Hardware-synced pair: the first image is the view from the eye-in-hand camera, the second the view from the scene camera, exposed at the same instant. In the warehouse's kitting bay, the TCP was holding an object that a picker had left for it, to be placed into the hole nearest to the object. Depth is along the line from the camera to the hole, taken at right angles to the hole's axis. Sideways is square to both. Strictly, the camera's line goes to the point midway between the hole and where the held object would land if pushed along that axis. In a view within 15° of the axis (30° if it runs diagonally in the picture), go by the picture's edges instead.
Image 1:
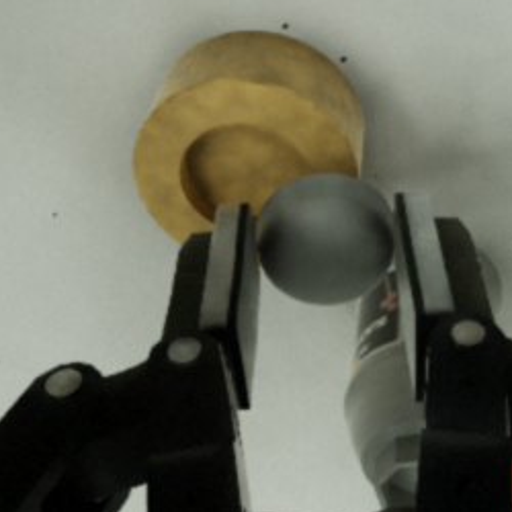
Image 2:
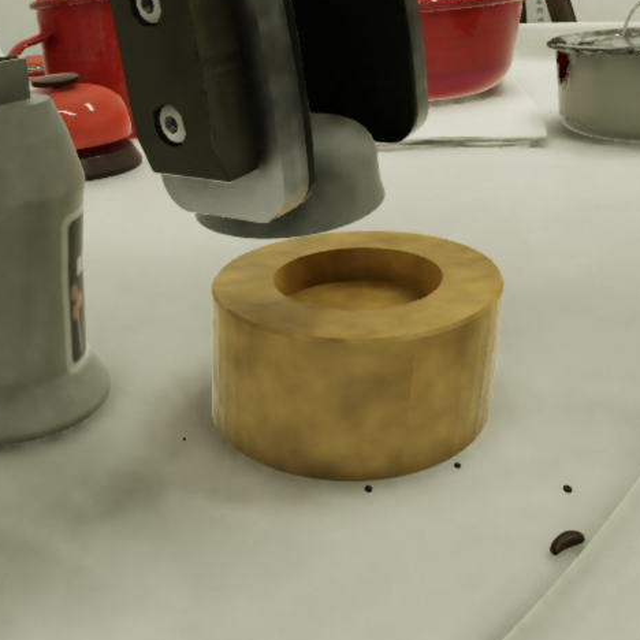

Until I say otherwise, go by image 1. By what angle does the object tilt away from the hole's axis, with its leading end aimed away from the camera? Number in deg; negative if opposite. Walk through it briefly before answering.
If it were straight, the object would be seen about 38° from end-on
It's seen about 37° from end-on
Its tail end leans 38 - 37 = 1° towards the camera, so its leading end points away from the camera
Final answer: 1

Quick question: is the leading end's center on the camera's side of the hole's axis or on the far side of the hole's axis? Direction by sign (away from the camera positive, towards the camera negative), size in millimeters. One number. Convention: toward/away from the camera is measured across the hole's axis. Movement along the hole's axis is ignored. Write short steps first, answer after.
Image 1: leading end at (325, 231), hole at (245, 180)
Image 2: leading end at (289, 199), hole at (358, 275)
Let g be the gap along the axis, d the offset away from image 1's camera, and s the offset to the right in image 1
s ≈ 19.7 mm
In image 1 it looks 6.1 mm out along the axis: 0.59 g + 0.81 d - 0.06 s = 6.1
In image 2 it looks 11.5 mm out along the axis: 0.94 g + 0.25 d - 0.25 s = 11.5
Solving: g = 18.7 mm, d = -4.6 mm
Final answer: -4.6

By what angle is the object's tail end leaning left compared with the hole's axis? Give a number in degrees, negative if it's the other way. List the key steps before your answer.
Leading end at (325, 231)
10 mm back along its center line: (326, 261)
If it were straight, that would be at (321, 261)
The difference has a component of 4.8 px right
At about 4.89 px/mm, that's 4.8 / 4.89 = 1.0 mm
Its tail end leans asin(1.0 / 10) = 6° that way, so its leading end points left
Final answer: -6
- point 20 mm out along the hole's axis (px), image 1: (231, 233)
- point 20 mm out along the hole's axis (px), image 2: (358, 163)
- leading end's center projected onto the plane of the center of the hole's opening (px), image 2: (290, 314)
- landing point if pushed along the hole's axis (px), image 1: (331, 181)

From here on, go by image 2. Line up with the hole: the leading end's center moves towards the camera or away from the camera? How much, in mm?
away, 16.6 mm

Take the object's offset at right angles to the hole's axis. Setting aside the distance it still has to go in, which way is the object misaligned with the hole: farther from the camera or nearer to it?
Nearer
